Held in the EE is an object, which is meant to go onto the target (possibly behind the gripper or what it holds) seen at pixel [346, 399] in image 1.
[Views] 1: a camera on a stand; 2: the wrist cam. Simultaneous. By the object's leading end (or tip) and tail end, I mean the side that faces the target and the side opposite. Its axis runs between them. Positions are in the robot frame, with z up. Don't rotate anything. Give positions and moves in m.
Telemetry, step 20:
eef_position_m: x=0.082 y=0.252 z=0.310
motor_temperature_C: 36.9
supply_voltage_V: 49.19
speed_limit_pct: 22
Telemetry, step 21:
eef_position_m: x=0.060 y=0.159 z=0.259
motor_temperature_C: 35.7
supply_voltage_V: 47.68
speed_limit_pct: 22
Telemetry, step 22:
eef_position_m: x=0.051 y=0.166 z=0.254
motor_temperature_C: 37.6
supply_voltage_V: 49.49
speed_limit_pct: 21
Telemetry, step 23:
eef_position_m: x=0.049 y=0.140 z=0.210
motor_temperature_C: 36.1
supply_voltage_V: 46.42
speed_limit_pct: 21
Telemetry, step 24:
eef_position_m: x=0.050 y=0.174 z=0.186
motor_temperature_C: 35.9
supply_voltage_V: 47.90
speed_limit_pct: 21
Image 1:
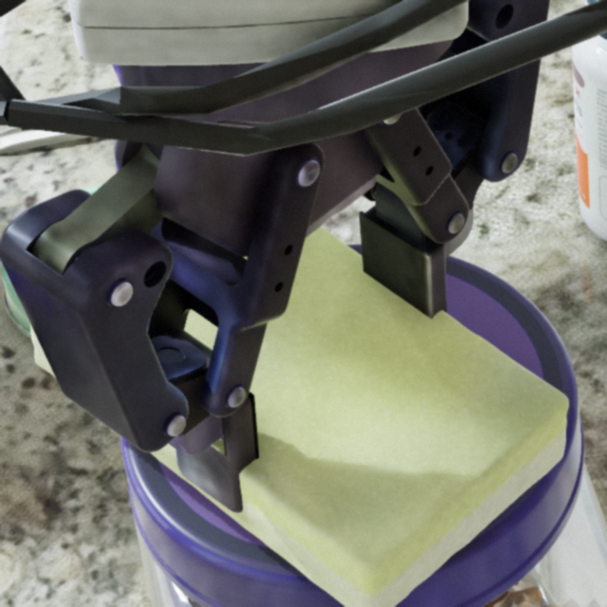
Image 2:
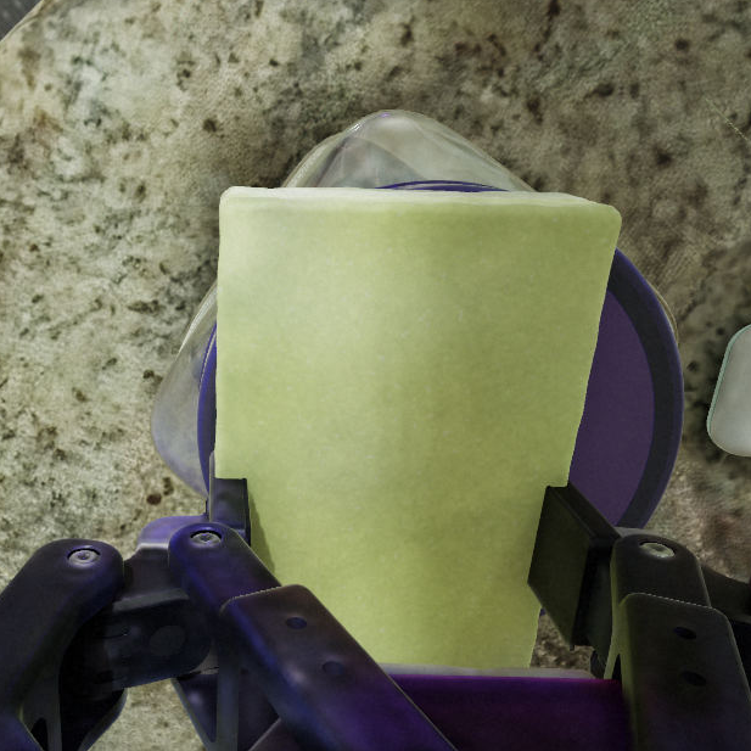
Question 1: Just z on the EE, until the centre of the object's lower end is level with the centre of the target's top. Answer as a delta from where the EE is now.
x=0.000 y=0.000 z=-0.012
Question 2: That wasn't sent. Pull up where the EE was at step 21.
x=0.060 y=0.159 z=0.259
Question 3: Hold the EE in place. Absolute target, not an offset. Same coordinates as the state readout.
x=0.050 y=0.174 z=0.186
